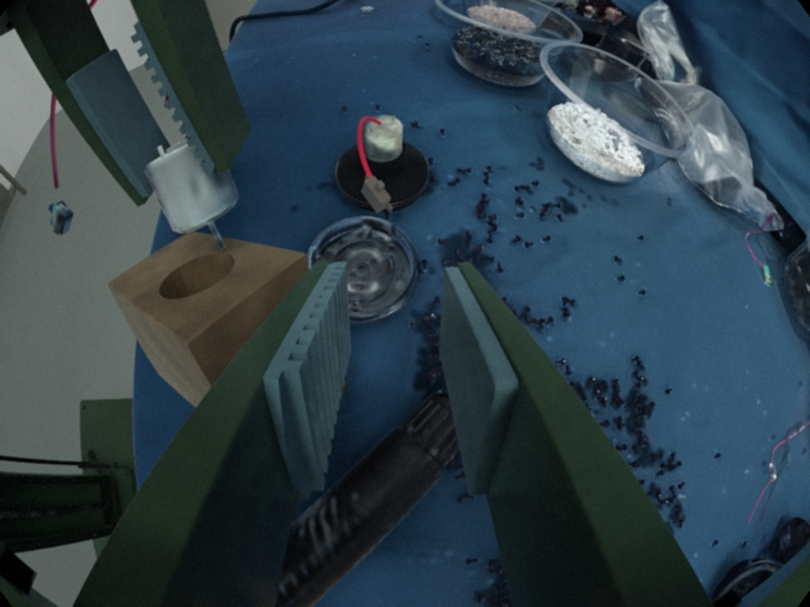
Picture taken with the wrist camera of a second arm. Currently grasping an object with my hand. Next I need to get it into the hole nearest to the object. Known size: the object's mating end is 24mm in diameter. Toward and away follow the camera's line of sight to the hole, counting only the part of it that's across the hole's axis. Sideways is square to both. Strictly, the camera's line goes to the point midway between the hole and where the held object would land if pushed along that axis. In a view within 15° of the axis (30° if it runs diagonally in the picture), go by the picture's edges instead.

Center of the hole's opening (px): [196, 274]
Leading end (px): [222, 247]
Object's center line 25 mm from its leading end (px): [191, 180]
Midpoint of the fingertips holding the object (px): [191, 163]
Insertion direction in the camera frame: [0.05, 0.81, 0.59]
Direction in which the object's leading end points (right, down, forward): [0.17, 0.75, 0.64]
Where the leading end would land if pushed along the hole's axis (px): [224, 253]
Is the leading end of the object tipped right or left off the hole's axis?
Right
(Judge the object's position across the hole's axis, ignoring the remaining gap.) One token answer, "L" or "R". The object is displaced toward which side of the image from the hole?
R
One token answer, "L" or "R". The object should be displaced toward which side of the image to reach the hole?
L
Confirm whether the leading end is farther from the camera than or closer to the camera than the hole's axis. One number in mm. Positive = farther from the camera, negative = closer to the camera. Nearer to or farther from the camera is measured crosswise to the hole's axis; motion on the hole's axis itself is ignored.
7.4
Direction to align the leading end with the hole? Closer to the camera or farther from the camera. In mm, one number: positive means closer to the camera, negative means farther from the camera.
7.4
